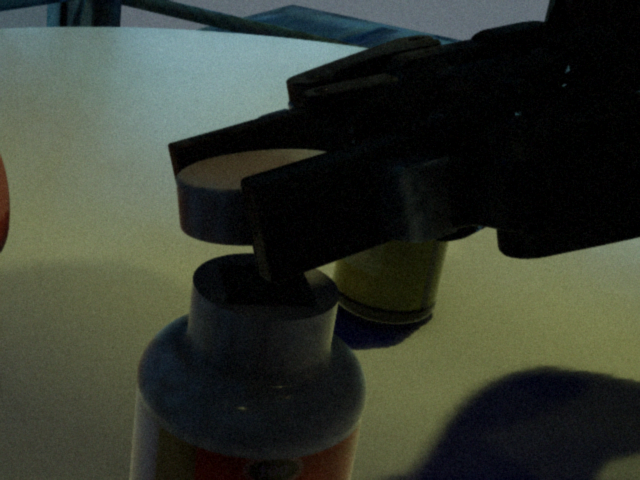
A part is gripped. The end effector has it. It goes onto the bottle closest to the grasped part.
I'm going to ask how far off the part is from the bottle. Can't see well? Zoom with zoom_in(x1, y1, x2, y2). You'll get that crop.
zoom_in(130, 80, 420, 370)
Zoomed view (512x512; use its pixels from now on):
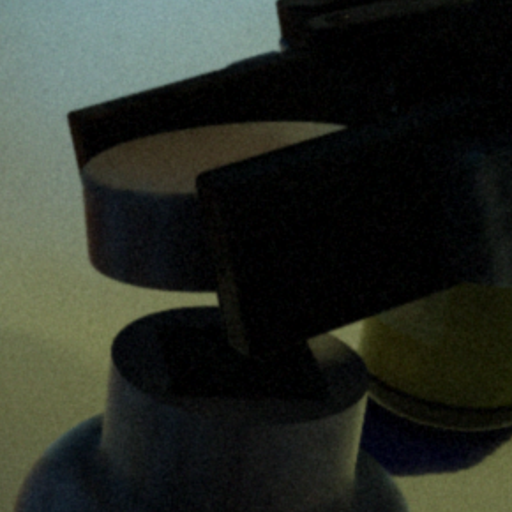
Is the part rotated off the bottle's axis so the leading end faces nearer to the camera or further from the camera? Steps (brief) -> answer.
Leading end at x=244, y=246
10 mm back along its center line: x=238, y=171
If it were straight, that would be at x=254, y=173
The difference has a component of 2.4 px further from the camera
At about 2.61 px/mm, that's 2.4 / 2.61 = 0.9 mm
Its top leans asin(0.9 / 10) = 5° that way, so its leading end points nearer to the camera
Final answer: nearer
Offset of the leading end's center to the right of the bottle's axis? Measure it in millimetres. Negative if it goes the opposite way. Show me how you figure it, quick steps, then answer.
Leading end at x=244, y=246, bottle at x=241, y=361
Gap along the axis ≈ 16.5 mm
Pushed straight on, it lands at x=228, y=359
Its miss has a component of 12.4 px to the left
Scale that way ≈ 7.49 px/mm
Offset = 12.4 / 7.49 = 1.7 mm
Final answer: -1.7
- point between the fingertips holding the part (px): x=140, y=227
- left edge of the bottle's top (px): x=110, y=343
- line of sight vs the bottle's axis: 64°
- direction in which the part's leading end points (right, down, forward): [0.06, 0.95, 0.30]
